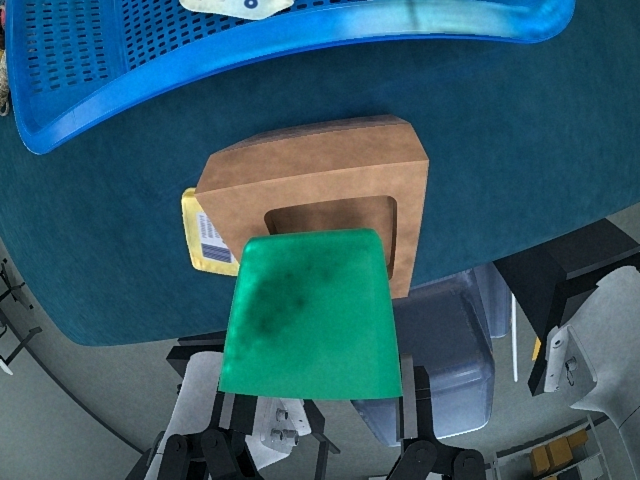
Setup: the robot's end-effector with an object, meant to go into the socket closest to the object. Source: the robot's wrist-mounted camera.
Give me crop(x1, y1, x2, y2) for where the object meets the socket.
crop(160, 80, 520, 440)
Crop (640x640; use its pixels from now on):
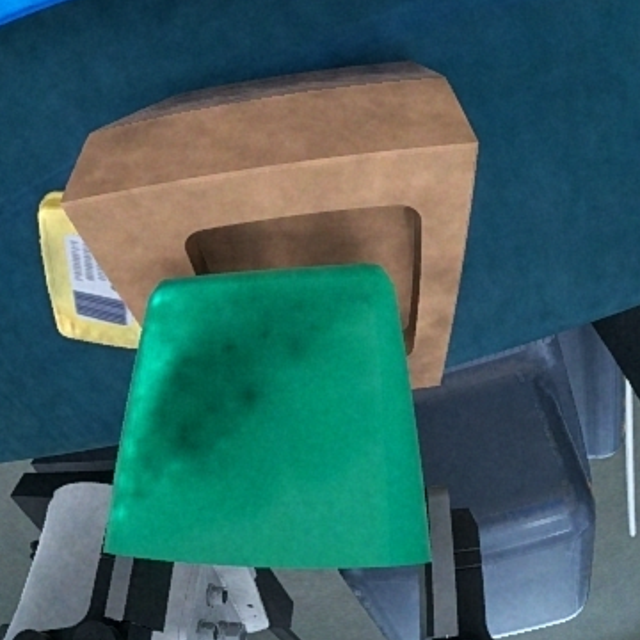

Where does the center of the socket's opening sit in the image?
[316, 307]

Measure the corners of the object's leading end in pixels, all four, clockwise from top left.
[150, 273], [386, 254], [384, 364], [228, 372]

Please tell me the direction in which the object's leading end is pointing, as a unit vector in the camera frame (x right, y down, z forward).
[0.01, -0.87, 0.49]

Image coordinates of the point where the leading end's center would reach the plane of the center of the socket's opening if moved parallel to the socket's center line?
[288, 309]

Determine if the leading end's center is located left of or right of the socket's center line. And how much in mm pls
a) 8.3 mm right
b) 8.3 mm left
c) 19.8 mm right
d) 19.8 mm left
b

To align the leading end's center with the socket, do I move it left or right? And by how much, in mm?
8.3 mm right

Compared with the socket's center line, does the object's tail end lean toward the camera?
no
